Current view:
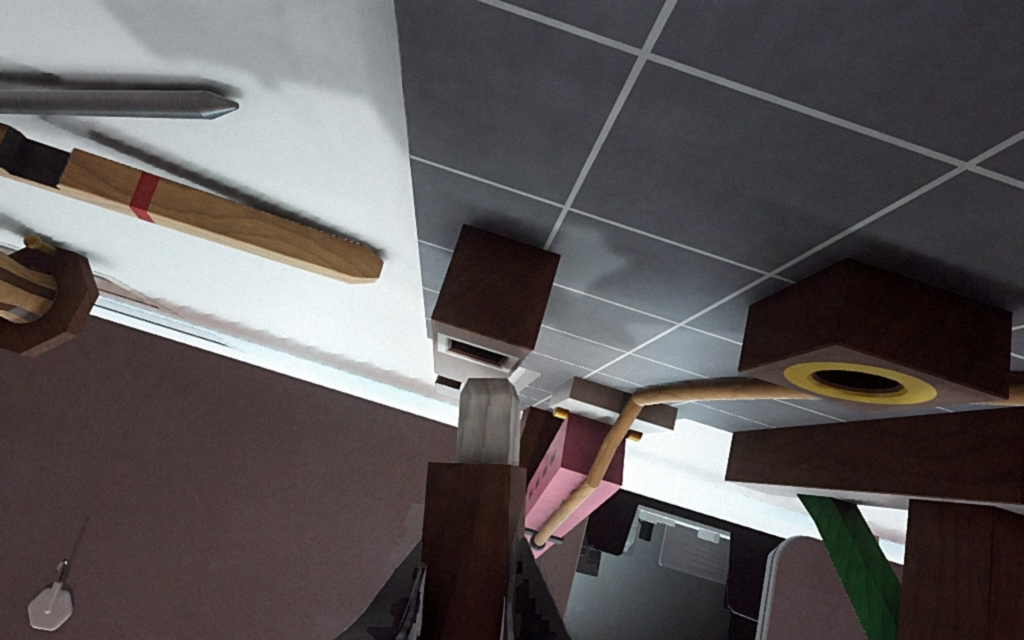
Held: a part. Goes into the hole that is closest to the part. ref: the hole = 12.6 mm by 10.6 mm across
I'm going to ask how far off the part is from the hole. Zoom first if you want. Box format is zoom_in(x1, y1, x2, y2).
zoom_in(290, 270, 610, 590)
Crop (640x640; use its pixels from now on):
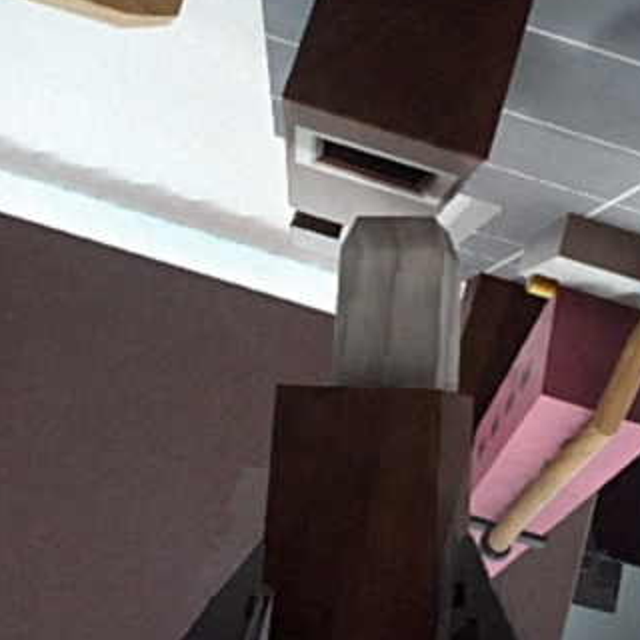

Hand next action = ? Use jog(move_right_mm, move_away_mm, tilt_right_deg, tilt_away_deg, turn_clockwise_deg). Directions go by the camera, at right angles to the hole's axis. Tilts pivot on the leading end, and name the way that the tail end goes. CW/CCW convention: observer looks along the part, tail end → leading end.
jog(-4.9, -2.2, -14, 2, 17)

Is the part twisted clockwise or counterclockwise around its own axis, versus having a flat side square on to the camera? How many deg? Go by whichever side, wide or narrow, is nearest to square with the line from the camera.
counterclockwise, 12°

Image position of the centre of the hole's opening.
(371, 168)

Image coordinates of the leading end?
(405, 225)

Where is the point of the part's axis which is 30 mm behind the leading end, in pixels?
(389, 547)

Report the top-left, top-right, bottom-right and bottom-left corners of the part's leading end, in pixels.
(350, 214), (438, 215), (455, 234), (375, 233)

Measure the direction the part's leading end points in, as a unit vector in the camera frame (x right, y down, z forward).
[0.04, -0.96, 0.28]

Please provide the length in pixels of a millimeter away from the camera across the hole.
1.9

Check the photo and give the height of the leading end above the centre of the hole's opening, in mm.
4.0 mm

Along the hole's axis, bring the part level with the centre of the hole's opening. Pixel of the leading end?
(416, 186)

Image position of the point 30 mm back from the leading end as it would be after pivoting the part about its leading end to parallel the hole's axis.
(311, 533)
